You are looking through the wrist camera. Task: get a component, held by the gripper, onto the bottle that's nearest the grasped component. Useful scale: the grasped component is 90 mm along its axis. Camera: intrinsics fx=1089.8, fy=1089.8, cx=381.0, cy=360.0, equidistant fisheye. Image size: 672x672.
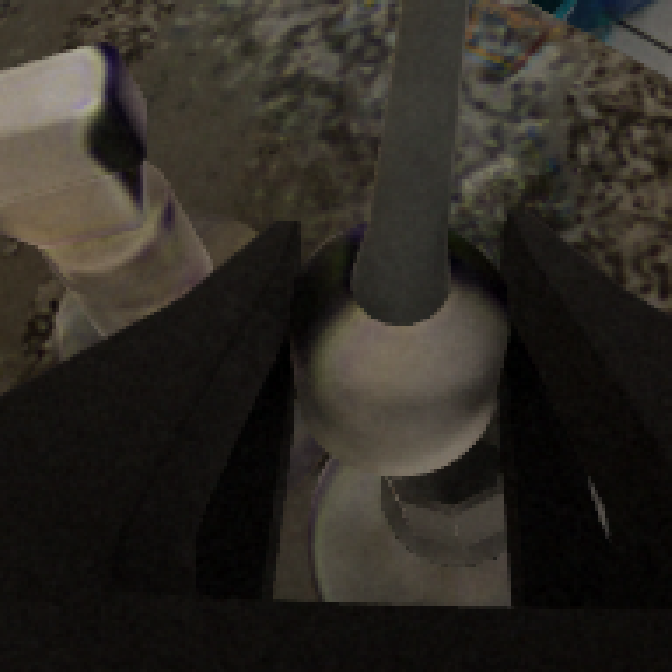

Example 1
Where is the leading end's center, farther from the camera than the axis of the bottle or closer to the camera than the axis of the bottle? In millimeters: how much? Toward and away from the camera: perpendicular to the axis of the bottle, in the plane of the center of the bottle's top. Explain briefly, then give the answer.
Leading end at x=396, y=384, bottle at x=448, y=447
Gap along the axis ≈ 16.9 mm
Pushed straight on, it lands at x=414, y=438
Its miss has a component of 18.0 px farther from the camera
Scale that way ≈ 6.57 px/mm
Offset = 18.0 / 6.57 = 2.7 mm
Final answer: farther, 2.7 mm
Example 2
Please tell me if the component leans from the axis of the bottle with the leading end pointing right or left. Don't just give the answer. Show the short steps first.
Leading end at x=396, y=384
50 mm back along its center line: x=409, y=113
If it were straight, that would be at x=309, y=128
The difference has a component of 100.3 px right
At about 11.55 px/mm, that's 100.3 / 11.55 = 8.7 mm
Its upper end leans asin(8.7 / 50) = 10° that way, so its leading end points left
Final answer: left
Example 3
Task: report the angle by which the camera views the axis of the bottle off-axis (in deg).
24°
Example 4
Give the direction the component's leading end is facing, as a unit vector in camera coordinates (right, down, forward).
[-0.01, 0.49, 0.87]
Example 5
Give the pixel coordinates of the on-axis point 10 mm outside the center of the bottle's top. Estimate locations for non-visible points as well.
x=440, y=416
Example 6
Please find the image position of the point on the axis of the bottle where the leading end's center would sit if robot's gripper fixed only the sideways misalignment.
x=434, y=393
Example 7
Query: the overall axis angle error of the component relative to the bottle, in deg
10°
